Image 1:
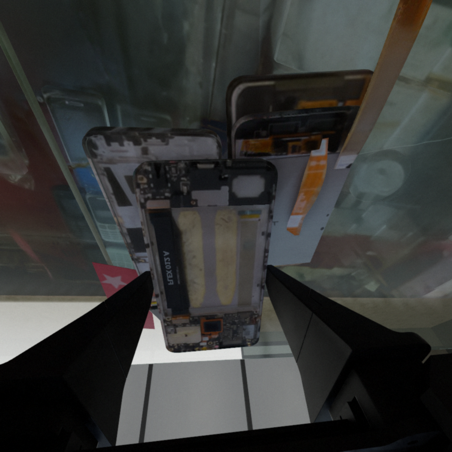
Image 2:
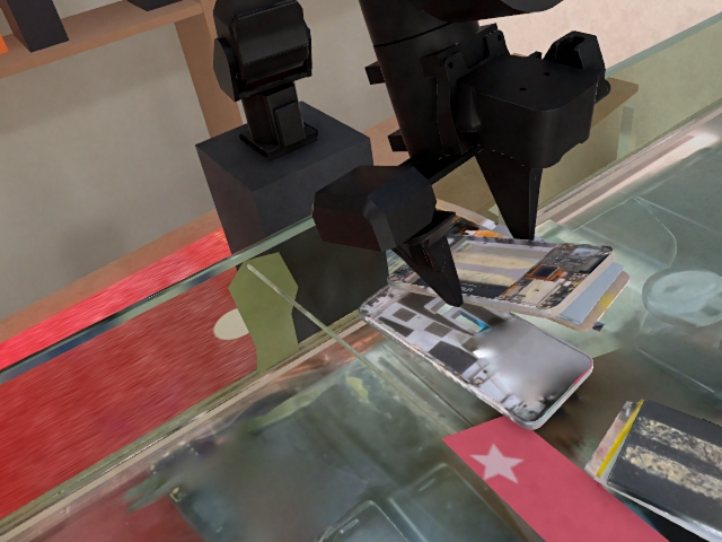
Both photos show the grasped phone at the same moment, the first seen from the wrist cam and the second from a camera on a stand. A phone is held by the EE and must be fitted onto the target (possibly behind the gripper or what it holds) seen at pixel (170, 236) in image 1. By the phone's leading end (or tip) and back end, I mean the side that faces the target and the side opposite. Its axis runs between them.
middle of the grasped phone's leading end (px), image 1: (210, 272)
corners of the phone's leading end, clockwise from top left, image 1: (130, 160), (276, 157), (256, 338), (168, 346)
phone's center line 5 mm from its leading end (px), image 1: (210, 278)
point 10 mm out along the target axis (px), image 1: (169, 248)
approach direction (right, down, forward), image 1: [-0.08, -0.74, 0.67]
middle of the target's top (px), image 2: (466, 332)
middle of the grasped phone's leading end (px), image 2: (491, 273)
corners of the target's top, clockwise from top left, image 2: (351, 309), (417, 261), (601, 360), (533, 429)
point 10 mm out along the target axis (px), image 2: (466, 321)
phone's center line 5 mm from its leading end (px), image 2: (489, 266)
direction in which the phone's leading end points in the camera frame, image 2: [0.35, 0.85, 0.39]
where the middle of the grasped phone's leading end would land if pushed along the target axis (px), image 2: (491, 308)
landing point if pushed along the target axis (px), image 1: (208, 234)
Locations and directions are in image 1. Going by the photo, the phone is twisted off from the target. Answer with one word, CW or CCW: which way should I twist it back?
CW
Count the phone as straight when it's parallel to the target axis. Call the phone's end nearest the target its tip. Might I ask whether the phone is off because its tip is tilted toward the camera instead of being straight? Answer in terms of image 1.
No
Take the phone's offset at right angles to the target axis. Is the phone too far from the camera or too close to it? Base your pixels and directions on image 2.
Too far from the camera, by 22 mm.
